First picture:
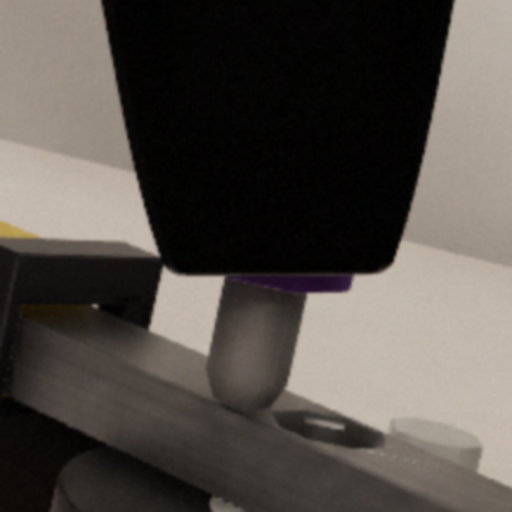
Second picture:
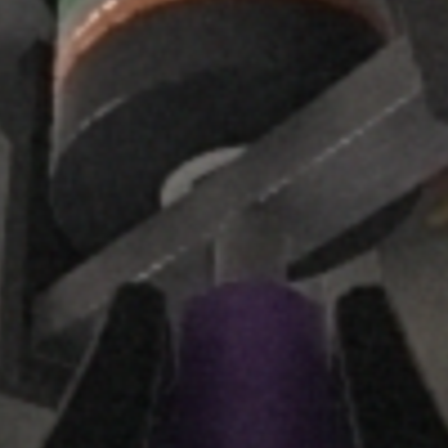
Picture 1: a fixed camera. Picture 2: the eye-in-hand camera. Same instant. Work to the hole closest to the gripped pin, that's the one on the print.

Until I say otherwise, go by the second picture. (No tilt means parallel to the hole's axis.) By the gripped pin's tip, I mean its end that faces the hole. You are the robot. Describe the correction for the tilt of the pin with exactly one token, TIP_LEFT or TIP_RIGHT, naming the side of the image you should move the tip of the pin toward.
TIP_LEFT
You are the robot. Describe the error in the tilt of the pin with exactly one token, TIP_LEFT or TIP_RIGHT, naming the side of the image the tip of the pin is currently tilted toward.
TIP_RIGHT
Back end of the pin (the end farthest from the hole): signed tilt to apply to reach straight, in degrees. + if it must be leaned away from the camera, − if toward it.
2°
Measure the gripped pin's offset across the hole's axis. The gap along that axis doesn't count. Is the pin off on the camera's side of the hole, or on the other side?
the camera's side
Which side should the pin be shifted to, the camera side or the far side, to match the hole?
The far side, 9 mm.
